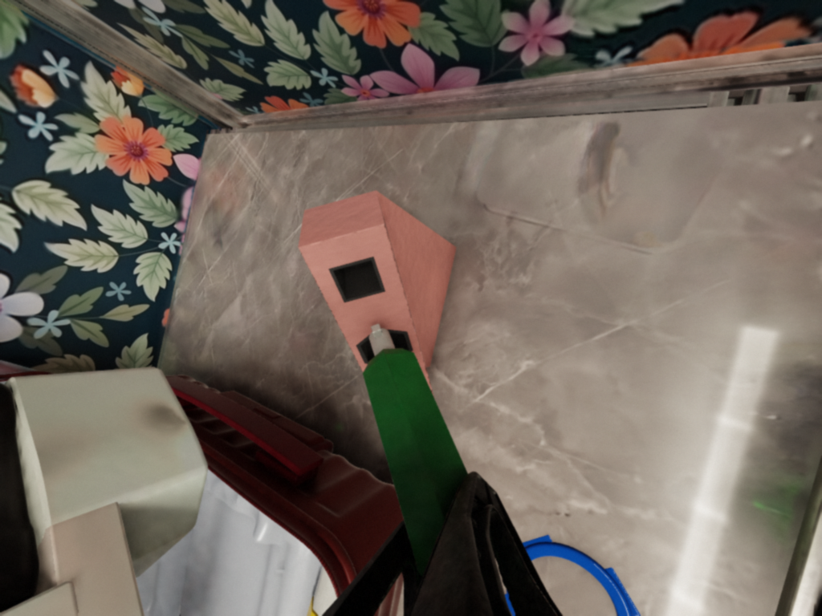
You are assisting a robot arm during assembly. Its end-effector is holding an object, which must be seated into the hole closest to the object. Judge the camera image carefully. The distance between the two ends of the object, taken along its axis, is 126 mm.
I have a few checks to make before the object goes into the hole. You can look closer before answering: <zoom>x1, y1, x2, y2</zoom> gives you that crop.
<zoom>240, 240, 570, 570</zoom>
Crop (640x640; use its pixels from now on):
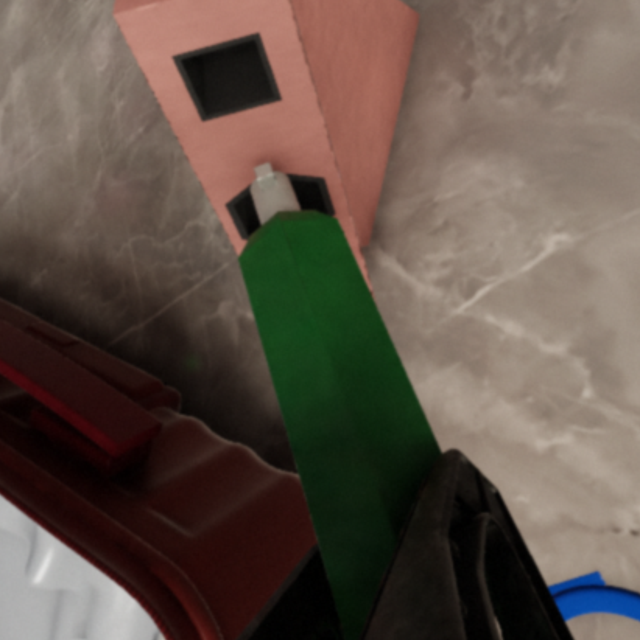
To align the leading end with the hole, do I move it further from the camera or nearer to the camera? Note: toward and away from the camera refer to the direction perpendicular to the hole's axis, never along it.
Further
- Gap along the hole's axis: 6 mm
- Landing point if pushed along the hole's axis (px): x=267, y=170
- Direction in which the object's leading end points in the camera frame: [-0.33, -0.66, 0.68]
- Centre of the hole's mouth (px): x=282, y=209
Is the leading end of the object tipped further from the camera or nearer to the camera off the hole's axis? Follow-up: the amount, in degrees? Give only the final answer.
Nearer, 3.1 degrees
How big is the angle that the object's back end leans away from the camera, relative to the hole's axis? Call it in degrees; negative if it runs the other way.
3.1
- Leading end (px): x=269, y=184
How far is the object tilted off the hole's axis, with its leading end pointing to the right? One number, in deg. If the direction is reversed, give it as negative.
-8.9
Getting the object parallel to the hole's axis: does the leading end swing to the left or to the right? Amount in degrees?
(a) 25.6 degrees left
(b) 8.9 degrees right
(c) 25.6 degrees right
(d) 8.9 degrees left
b
